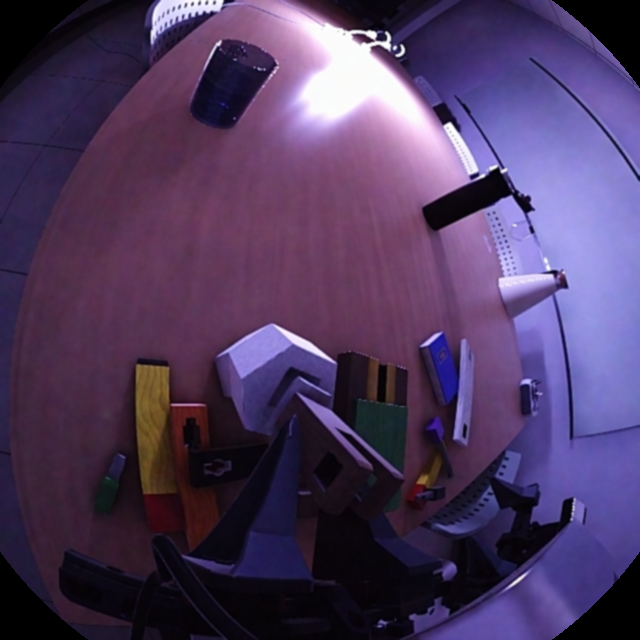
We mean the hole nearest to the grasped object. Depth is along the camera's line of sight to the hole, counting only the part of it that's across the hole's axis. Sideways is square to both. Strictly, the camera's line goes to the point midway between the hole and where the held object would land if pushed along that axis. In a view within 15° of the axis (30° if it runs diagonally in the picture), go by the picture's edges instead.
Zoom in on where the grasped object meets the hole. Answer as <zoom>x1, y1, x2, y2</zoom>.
<zoom>240, 340, 470, 570</zoom>
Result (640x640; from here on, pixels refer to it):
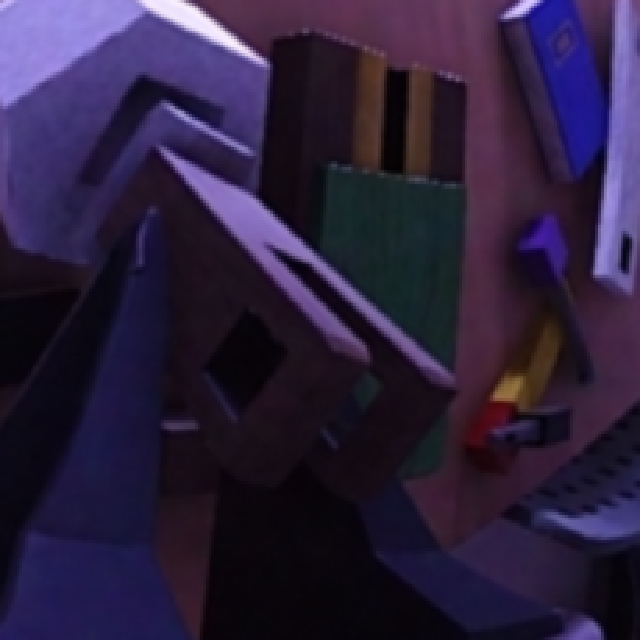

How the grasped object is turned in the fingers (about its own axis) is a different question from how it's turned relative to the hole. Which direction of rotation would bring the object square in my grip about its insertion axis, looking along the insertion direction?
Counterclockwise

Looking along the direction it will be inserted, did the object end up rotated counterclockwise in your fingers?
No

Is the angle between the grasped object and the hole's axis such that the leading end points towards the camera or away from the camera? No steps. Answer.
Away

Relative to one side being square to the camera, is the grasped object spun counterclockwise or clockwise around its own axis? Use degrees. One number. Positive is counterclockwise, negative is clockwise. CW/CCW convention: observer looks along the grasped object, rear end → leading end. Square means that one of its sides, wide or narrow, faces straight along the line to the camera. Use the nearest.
23

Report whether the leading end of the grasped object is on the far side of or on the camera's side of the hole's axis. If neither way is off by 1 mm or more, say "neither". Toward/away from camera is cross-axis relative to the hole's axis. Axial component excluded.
Camera's side

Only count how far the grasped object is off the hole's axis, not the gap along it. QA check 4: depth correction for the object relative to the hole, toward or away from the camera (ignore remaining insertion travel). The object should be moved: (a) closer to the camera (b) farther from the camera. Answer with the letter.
b

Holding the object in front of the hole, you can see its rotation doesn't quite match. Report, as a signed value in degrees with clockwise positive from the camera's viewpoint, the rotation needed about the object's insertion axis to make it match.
-6 degrees

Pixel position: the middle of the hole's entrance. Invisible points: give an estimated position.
[144, 159]

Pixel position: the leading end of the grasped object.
[160, 196]

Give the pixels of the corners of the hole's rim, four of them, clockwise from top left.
[137, 72], [228, 109], [152, 234], [58, 209]

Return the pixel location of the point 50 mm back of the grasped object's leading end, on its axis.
[258, 320]

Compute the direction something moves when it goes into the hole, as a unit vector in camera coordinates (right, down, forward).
[-0.47, -0.28, 0.84]

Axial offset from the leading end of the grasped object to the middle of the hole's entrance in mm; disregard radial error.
16.5 mm

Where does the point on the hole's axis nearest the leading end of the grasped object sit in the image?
[175, 198]
